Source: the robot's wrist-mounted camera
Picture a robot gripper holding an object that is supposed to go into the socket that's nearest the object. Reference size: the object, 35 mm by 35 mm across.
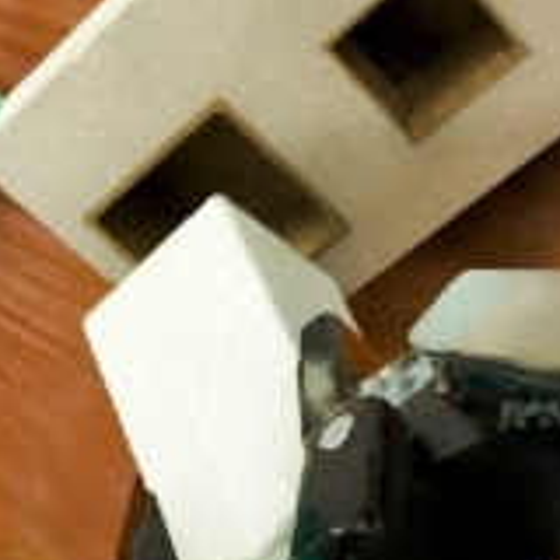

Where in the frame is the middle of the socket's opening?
(217, 224)
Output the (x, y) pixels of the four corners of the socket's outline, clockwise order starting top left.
(92, 220), (219, 107), (342, 228), (215, 328)
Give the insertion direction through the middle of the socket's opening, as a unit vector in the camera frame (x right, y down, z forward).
[0.01, -0.42, 0.91]
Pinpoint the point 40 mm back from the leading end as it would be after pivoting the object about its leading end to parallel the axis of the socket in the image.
(198, 447)
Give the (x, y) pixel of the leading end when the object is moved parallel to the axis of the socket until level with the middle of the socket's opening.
(215, 243)
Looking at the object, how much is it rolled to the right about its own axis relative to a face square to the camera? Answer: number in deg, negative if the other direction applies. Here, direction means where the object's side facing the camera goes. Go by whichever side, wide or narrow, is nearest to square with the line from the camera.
-25
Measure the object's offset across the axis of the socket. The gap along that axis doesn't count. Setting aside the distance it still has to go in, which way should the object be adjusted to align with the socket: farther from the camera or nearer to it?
Nearer
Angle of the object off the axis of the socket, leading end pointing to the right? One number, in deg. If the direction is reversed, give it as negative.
-20
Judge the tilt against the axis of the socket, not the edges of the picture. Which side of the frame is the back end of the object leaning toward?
Right
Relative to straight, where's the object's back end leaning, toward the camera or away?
It's leaning away from the camera.
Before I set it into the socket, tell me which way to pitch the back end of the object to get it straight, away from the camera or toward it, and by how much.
Toward the camera by 8°
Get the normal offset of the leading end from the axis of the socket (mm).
4.5 mm
